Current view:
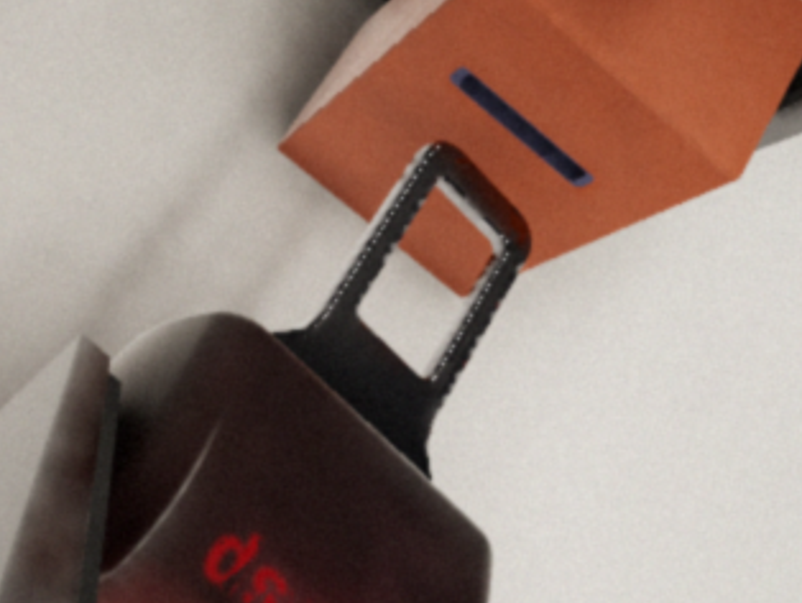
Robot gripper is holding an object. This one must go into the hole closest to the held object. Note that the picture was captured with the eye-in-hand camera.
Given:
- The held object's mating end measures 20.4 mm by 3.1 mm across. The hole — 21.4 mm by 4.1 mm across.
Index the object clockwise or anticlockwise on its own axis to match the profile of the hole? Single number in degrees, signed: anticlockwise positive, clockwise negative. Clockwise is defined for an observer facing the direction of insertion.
9.5
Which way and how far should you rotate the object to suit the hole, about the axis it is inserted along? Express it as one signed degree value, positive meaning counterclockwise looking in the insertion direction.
+9.5°
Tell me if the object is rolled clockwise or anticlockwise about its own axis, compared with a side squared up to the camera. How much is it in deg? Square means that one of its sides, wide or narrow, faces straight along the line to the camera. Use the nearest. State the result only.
clockwise, 25.5°
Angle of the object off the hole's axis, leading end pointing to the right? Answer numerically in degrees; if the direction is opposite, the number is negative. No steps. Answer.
-0.3
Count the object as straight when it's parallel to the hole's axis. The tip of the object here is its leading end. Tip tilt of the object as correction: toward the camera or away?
As correction, the tip should be tilted 4.2° toward the camera.
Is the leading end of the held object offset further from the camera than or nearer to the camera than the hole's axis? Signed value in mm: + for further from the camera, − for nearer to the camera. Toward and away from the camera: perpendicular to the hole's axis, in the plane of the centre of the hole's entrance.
-3.8
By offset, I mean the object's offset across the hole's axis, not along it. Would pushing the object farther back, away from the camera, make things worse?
No
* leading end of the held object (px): (486, 183)
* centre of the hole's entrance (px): (521, 128)
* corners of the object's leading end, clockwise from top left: (433, 137), (447, 132), (538, 228), (523, 233)
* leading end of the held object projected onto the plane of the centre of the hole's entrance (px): (529, 114)
